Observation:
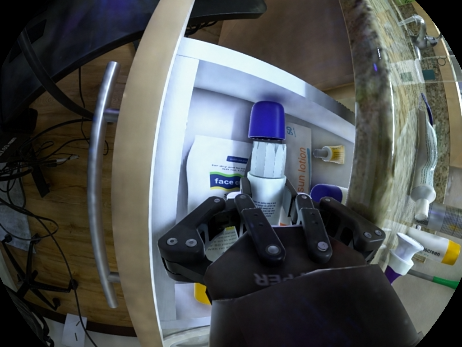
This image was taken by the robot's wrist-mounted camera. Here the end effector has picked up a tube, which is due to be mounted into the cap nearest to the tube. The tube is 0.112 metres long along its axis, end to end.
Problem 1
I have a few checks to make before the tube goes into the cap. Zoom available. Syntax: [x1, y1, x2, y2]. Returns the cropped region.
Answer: [200, 90, 330, 220]
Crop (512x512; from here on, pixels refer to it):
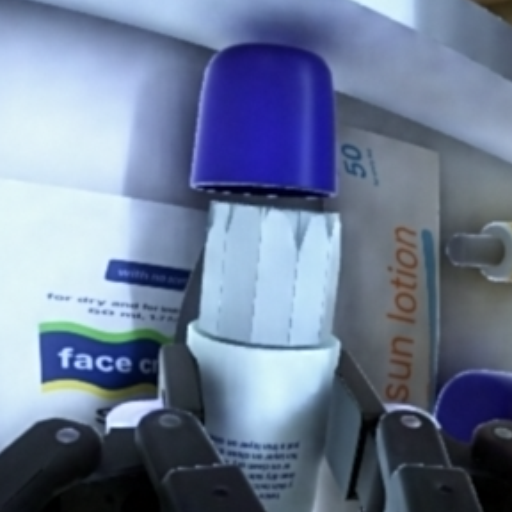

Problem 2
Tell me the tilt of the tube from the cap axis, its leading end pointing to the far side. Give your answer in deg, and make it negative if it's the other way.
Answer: -4

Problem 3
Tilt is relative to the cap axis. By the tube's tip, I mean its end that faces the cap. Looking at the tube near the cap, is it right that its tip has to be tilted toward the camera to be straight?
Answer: No

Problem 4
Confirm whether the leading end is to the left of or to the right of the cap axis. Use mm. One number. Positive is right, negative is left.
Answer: +3

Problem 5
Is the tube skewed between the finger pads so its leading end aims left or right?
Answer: Right

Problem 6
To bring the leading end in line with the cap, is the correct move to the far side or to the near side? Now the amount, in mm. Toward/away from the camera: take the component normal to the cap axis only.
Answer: Can't tell exactly from this view: somewhere between 2 mm to the near side and 23 mm to the far side. A closer look or another angle would help.

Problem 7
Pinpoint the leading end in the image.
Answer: (274, 206)

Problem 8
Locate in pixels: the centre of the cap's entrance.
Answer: (263, 190)

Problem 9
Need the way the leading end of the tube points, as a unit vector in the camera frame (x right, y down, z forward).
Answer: [0.06, -0.97, -0.21]

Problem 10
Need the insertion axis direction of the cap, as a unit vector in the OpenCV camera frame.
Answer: [0.06, -0.99, -0.14]

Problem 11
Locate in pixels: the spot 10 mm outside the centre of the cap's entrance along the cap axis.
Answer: (260, 231)

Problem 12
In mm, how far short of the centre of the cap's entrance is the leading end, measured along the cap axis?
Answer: 4 mm

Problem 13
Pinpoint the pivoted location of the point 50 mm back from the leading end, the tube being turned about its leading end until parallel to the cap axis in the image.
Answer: (256, 416)

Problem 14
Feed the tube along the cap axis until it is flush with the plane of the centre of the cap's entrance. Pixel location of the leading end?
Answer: (275, 189)
